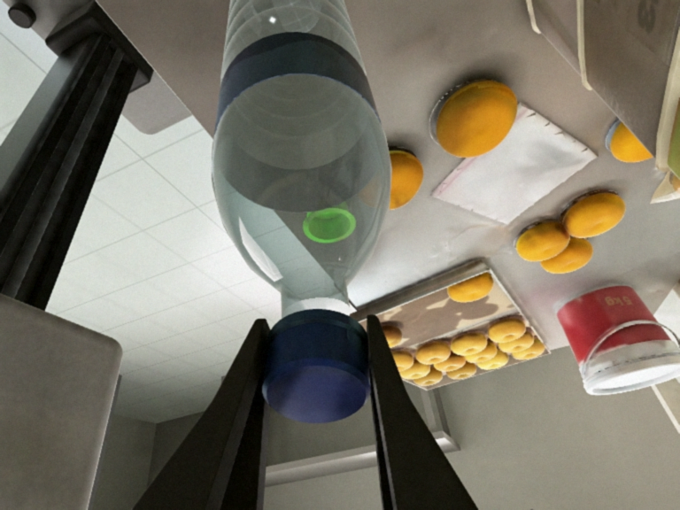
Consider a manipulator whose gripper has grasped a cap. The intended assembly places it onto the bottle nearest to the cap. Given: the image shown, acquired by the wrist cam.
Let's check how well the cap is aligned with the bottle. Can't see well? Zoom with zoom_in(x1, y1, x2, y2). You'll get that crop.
zoom_in(240, 220, 450, 430)
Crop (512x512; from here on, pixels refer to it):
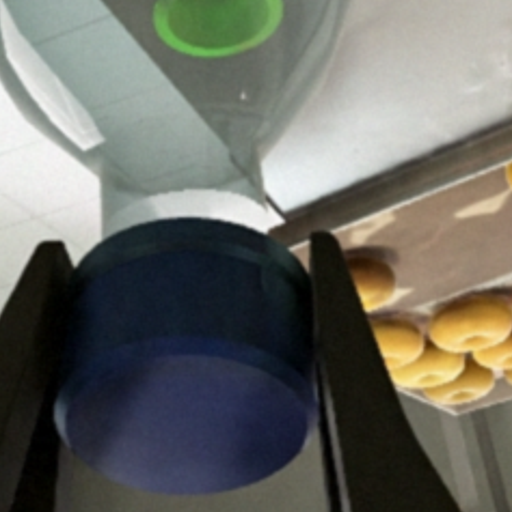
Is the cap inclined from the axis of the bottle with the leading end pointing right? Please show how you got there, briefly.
Leading end at (191, 305)
20 mm back along its center line: (187, 430)
If it were straight, that would be at (204, 449)
The difference has a component of 15.0 px left
At about 7.85 px/mm, that's 15.0 / 7.85 = 1.9 mm
Its rear end leans asin(1.9 / 20) = 5° that way, so its leading end points right
Answer: Yes
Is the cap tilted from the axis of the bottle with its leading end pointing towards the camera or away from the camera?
Away
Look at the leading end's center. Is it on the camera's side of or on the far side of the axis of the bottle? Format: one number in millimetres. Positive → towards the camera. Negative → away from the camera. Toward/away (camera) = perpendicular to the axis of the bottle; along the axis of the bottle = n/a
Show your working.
Leading end at (191, 305), bottle at (186, 232)
Gap along the axis ≈ 13.5 mm
Pushed straight on, it lands at (183, 221)
Its miss has a component of 10.7 px towards the camera
Scale that way ≈ 3.05 px/mm
Offset = 10.7 / 3.05 = 3.5 mm
Answer: 3.5
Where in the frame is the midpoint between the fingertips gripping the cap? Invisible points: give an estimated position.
(189, 254)
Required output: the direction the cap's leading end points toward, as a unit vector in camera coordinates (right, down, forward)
[-0.02, -0.60, 0.80]
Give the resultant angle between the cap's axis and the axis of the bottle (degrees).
18 deg
